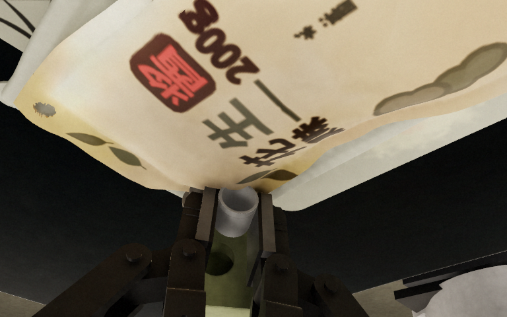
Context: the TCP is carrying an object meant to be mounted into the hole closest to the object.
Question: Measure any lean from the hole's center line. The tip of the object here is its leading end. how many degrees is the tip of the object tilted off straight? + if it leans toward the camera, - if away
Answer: +6°
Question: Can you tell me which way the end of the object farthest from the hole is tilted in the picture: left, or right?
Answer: Right
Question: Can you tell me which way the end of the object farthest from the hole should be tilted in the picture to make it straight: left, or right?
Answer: Left
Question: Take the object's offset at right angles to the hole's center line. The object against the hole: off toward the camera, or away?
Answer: away
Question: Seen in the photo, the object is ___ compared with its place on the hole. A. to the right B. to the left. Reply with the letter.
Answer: A
